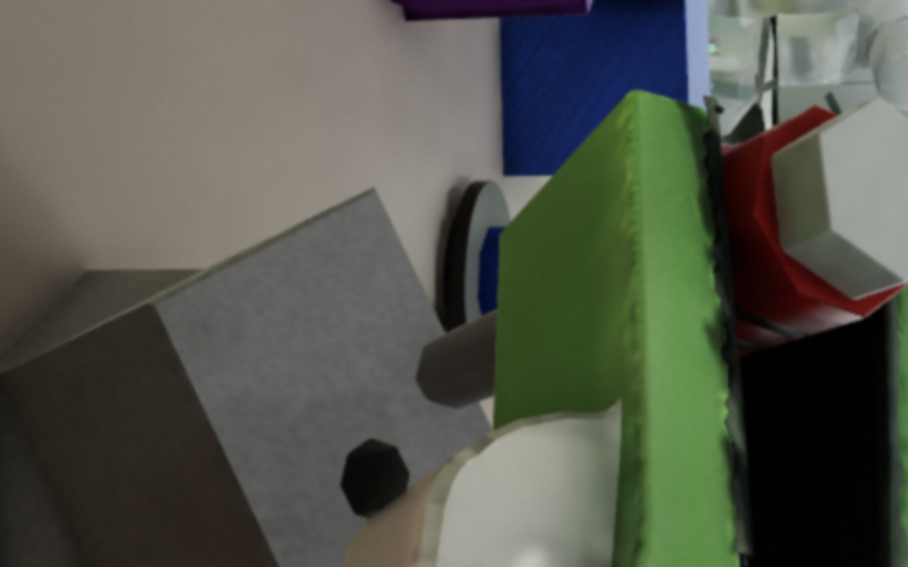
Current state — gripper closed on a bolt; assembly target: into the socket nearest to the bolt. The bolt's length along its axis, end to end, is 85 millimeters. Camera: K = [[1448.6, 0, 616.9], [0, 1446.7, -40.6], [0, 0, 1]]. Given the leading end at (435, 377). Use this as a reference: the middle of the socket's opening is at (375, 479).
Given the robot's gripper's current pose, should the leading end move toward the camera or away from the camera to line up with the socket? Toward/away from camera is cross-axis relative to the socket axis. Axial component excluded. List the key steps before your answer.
Leading end at (435, 377), socket at (375, 479)
Gap along the axis ≈ 18.1 mm
Pushed straight in, it lands at (355, 401)
Its miss has a component of 4.6 px toward the camera
Scale that way ≈ 7.02 px/mm
Offset = 4.6 / 7.02 = 0.7 mm
So: Away
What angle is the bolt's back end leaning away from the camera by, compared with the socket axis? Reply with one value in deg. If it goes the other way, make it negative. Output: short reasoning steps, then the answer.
If it were straight, the bolt would be seen about 34° from end-on
It's seen about 24° from end-on
Its back end leans 34 - 24 = 10° toward the camera, so its leading end points away from the camera
So: -10
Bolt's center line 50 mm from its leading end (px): (647, 288)
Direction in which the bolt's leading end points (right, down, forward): [-0.48, 0.39, 0.79]
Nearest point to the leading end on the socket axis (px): (457, 461)
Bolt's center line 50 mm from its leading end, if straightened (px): (729, 289)
